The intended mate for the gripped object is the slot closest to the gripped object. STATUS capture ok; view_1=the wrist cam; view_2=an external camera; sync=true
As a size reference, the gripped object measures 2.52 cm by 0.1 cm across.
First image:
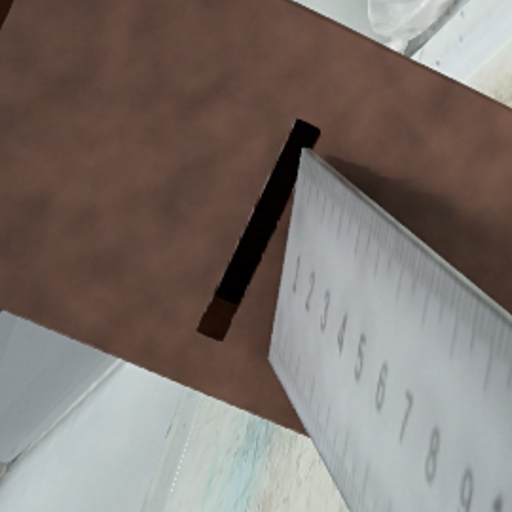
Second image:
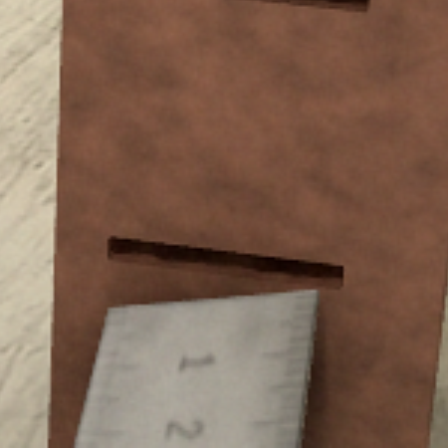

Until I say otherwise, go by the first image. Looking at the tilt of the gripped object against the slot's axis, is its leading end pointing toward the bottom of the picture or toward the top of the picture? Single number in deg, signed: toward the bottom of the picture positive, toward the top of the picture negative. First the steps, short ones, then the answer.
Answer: Leading end at [289, 255]
50 mm back along its center line: [366, 356]
If it were straight, that would be at [270, 323]
The difference has a component of 37.6 px toward the bottom of the picture
At about 11.23 px/mm, that's 37.6 / 11.23 = 3.3 mm
Its tail end leans asin(3.3 / 50) = 4° that way, so its leading end points toward the top of the picture
Answer: -4
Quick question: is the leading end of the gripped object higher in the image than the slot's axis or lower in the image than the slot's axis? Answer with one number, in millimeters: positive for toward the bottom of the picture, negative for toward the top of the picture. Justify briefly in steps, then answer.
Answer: Leading end at [289, 255], slot at [258, 230]
Gap along the axis ≈ 1.7 mm
Pushed straight in, it lands at [289, 253]
Its miss has a component of 23.5 px toward the bottom of the picture
Scale that way ≈ 8.57 px/mm
Offset = 23.5 / 8.57 = 2.7 mm
Answer: 2.7
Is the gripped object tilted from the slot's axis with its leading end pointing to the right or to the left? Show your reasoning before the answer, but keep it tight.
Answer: Leading end at [289, 255]
50 mm back along its center line: [366, 356]
If it were straight, that would be at [270, 323]
The difference has a component of 94.3 px to the right
At about 11.75 px/mm, that's 94.3 / 11.75 = 8.0 mm
Its tail end leans asin(8.0 / 50) = 9° that way, so its leading end points to the left
Answer: left
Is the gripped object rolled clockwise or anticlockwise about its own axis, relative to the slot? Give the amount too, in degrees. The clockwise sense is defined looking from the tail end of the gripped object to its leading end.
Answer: 15 degrees anticlockwise
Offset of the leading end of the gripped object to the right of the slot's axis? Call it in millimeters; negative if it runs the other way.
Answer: 3.3
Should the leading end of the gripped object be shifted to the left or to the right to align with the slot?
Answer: left
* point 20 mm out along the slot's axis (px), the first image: [249, 250]
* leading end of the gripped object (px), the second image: [212, 301]
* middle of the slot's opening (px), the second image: [224, 263]
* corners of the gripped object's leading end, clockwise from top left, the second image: [109, 306], [316, 289], [318, 295], [111, 313]
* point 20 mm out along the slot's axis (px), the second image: [200, 364]
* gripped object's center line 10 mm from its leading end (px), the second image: [200, 363]
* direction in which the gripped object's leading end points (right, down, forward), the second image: [0.14, -0.51, 0.85]
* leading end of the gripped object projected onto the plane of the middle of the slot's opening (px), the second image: [214, 293]
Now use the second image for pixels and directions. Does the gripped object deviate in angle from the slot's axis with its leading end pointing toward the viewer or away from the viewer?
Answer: toward
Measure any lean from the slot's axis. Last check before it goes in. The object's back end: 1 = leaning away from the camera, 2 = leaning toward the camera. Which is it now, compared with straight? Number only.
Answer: 1
